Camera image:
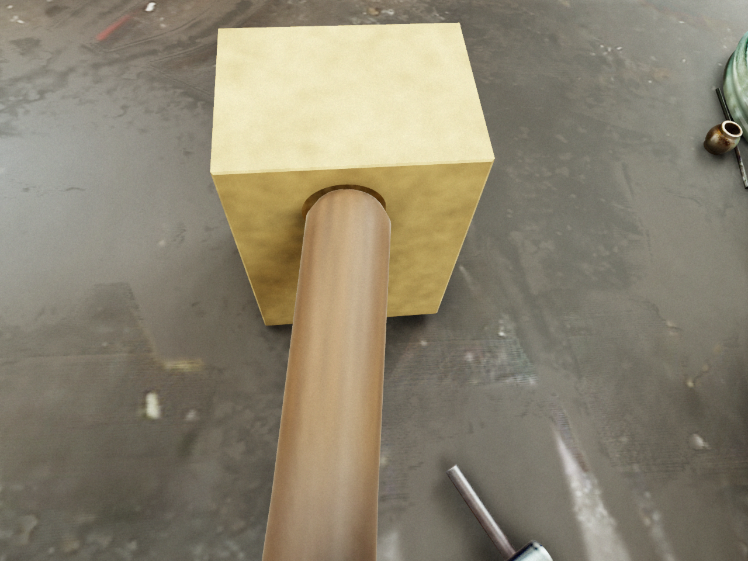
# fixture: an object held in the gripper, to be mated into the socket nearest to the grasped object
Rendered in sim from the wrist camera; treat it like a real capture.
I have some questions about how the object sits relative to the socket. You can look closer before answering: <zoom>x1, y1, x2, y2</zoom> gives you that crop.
<zoom>130, 130, 550, 550</zoom>
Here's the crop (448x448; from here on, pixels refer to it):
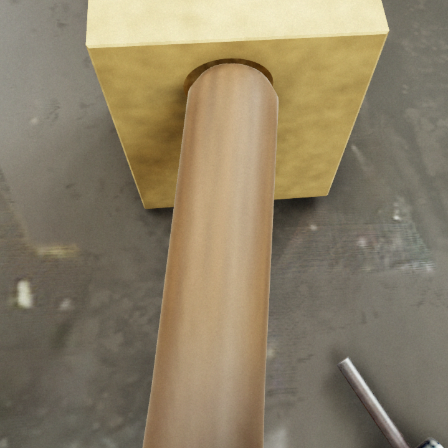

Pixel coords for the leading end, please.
(234, 83)

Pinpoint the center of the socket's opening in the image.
(228, 86)

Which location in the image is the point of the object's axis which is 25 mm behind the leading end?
(226, 173)

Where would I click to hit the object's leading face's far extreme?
(236, 104)

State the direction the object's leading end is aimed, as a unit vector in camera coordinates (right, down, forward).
[0.05, -0.88, 0.48]

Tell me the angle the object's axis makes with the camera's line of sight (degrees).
54

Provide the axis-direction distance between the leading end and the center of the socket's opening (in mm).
2.1

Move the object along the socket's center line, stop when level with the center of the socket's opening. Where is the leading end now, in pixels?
(234, 76)

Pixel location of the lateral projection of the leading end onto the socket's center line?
(229, 93)

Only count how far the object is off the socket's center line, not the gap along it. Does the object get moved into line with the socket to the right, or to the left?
left

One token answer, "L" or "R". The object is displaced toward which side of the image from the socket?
R

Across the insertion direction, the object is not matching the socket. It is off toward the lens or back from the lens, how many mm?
Toward the lens, 3.9 mm.

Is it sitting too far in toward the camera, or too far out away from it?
Too far in toward the camera

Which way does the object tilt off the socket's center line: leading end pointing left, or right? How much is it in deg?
8 degrees right

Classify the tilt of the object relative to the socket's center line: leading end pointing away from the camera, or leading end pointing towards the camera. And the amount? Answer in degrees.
1 degree away

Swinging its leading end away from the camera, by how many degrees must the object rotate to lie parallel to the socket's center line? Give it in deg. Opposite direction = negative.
-1
